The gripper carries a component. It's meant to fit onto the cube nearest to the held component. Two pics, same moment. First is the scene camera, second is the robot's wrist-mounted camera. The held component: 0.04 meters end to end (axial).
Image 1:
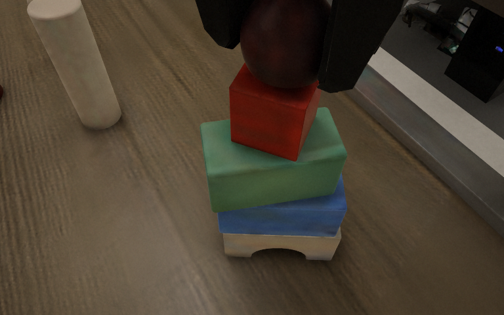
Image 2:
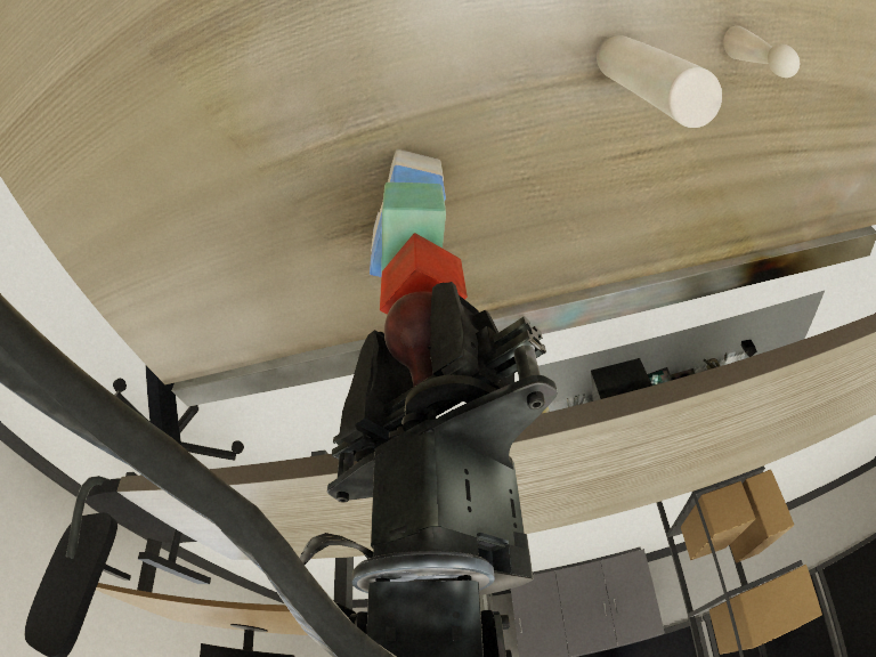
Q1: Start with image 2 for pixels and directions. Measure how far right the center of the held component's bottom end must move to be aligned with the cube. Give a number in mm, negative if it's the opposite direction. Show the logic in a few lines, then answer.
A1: Leading end at (422, 315), cube at (422, 304)
Gap along the axis ≈ 5.5 mm
Pushed straight on, it lands at (421, 307)
Its miss has a component of 1.0 px left
Scale that way ≈ 2.26 px/mm
Offset = 1.0 / 2.26 = 0.4 mm
Answer: 0.4
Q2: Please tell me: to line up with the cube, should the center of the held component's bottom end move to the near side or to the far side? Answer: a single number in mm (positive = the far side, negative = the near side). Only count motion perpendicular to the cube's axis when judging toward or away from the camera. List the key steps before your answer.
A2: Image 2: leading end at (422, 315), cube at (422, 304)
Image 1: leading end at (285, 61), cube at (279, 74)
Let g be the gap along the axis, d the offset away from image 2's camera, and s the offset to the right in image 2
s ≈ -0.4 mm
In image 2 it looks 4.9 mm out along the axis: 0.66 g + 0.75 d = 4.9
In image 1 it looks 1.7 mm across the axis (right is positive): 0.92 d - 0.38 s = 1.7
Solving: g = 5.5 mm, d = 1.7 mm
Answer: -1.7
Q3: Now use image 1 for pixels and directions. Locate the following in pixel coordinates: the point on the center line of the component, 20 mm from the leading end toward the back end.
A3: (292, 8)
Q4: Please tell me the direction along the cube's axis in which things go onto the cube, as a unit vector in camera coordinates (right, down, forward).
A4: [-0.02, 0.62, 0.78]
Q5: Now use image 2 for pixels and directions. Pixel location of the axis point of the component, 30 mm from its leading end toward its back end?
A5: (424, 368)
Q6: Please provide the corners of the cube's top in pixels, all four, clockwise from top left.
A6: (413, 267), (468, 296), (430, 336), (377, 312)
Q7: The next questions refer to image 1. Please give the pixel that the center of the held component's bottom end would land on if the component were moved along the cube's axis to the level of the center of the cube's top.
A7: (284, 74)
